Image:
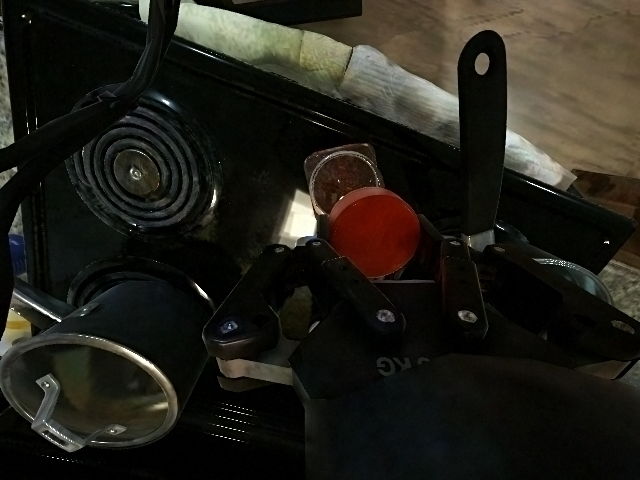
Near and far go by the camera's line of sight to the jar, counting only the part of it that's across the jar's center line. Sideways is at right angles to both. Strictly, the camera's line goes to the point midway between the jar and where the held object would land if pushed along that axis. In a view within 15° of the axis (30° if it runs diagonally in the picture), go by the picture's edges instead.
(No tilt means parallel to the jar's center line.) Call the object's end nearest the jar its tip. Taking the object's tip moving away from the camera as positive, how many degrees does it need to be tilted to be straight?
5°
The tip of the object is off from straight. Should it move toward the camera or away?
away
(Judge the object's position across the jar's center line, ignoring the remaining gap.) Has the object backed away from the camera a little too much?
Yes
